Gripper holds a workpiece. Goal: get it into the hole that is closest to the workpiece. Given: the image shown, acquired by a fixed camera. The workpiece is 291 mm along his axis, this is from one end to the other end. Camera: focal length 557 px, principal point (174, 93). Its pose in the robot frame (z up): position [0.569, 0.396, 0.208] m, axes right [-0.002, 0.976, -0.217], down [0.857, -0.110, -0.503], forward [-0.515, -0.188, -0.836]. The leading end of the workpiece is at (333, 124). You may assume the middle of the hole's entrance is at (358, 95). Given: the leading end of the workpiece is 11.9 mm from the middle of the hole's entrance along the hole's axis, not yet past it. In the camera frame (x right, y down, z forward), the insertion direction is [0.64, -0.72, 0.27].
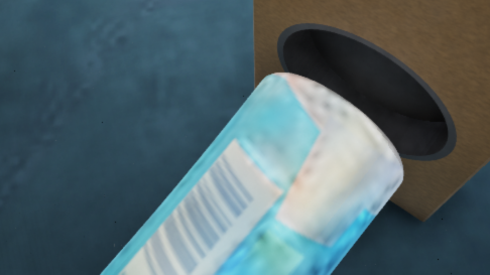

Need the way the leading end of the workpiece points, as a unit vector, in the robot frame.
[-0.73, 0.68, 0.06]
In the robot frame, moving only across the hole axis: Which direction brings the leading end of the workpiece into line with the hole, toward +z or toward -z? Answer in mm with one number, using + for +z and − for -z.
0
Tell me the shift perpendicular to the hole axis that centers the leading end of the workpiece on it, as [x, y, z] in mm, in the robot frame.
[0.4, 0.5, -0.1]
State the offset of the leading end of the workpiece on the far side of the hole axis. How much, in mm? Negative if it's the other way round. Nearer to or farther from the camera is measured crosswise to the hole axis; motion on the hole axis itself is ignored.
0
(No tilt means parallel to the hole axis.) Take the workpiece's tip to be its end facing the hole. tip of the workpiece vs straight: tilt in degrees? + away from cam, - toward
-4°
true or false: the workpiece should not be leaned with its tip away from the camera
false
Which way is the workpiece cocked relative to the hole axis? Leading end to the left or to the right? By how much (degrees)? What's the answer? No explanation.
right, 2 deg
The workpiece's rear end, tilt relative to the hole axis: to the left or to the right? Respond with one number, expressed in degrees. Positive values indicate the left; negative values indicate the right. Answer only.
2
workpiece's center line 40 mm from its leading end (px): (243, 234)
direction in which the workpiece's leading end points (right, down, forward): [0.66, -0.73, 0.20]
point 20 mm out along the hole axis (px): (319, 147)
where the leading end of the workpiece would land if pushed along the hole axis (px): (356, 94)
